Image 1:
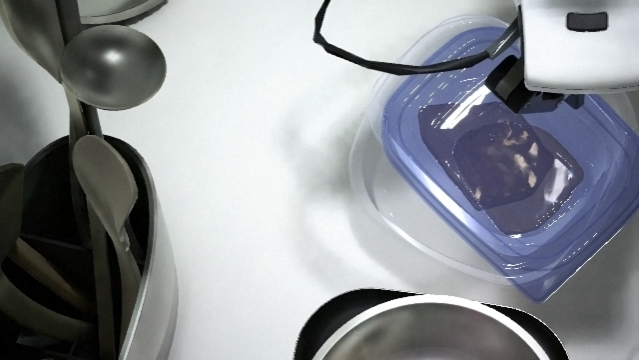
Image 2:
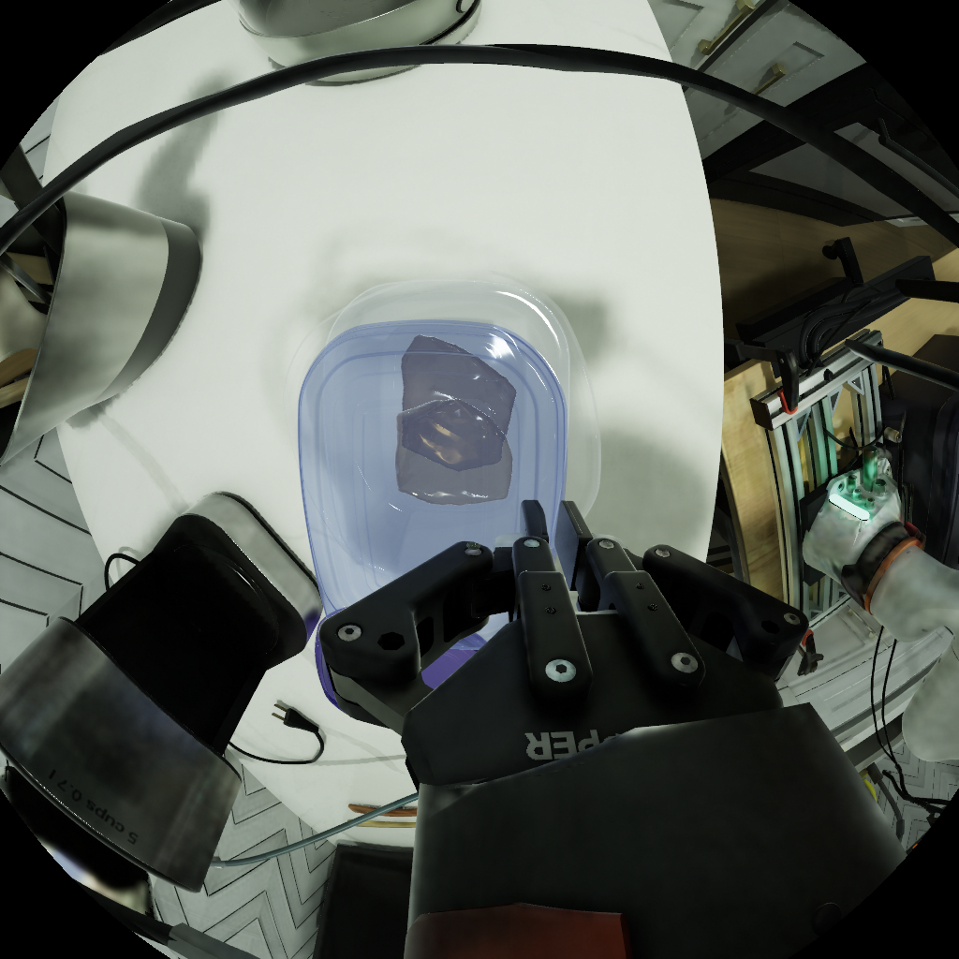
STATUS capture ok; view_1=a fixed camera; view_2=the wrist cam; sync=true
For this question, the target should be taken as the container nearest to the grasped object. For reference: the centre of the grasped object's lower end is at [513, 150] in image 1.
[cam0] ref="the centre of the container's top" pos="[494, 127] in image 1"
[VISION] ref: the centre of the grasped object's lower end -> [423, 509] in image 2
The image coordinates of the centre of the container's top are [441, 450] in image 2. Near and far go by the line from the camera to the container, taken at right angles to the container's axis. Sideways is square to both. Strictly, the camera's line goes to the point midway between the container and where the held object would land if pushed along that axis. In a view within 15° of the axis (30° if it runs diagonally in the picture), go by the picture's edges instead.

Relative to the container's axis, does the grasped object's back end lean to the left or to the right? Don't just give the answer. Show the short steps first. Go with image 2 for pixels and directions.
Leading end at [423, 509]
10 mm back along its center line: [418, 519]
If it were straight, that would be at [420, 520]
The difference has a component of 1.8 px to the left
At about 2.36 px/mm, that's 1.8 / 2.36 = 0.8 mm
Its back end leans asin(0.8 / 10) = 5° that way, so its leading end points to the right
Answer: Left
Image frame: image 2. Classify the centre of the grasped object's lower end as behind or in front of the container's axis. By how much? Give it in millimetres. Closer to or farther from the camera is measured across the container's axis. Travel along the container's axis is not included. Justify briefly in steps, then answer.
Image 2: leading end at [423, 509], container at [441, 450]
Image 1: leading end at [513, 150], container at [494, 127]
Let g be the gap along the axis, d the offset away from image 2's camera, and s the offset to the right in image 2
s ≈ 1.4 mm
In image 2 it looks 27.7 mm out along the axis: 0.31 g + 0.95 d - 0.01 s = 27.7
In image 1 it looks -13.7 mm out along the axis: 0.37 g - 0.83 d + 0.41 s = -13.7
Solving: g = 15.5 mm, d = 24.1 mm
Answer: Behind, 24.1 mm
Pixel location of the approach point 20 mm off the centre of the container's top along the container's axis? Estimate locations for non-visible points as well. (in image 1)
[494, 115]
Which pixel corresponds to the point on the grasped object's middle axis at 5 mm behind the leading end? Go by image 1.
[513, 147]
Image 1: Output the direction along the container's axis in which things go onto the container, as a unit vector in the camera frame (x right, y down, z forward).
[0.08, 0.35, 0.93]
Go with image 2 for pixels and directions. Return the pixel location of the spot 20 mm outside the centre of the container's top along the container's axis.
[436, 464]
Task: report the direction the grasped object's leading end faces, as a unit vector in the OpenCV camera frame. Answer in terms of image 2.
[0.08, -0.33, 0.94]
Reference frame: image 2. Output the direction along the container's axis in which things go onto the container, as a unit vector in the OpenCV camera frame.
[0.01, -0.36, 0.93]
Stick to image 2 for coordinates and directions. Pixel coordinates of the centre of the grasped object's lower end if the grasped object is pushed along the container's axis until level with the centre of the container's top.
[428, 496]
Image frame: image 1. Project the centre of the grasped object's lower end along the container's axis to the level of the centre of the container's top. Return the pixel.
[513, 159]
